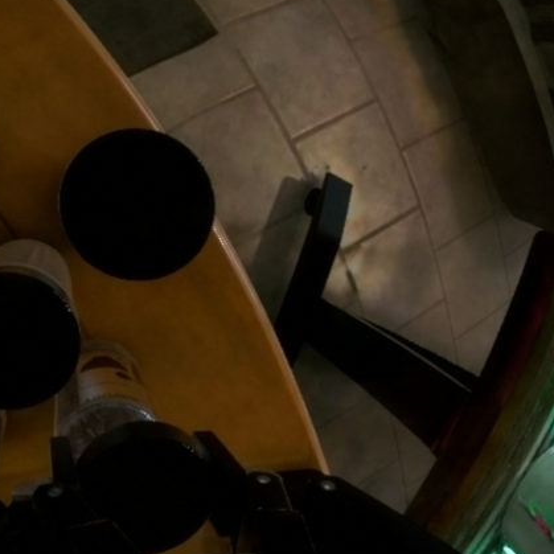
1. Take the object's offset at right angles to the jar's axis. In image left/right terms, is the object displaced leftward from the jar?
No

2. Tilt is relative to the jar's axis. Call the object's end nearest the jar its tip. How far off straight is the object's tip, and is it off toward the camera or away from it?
2.8°, away from the camera

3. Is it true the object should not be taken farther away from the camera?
No

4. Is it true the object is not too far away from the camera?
Yes
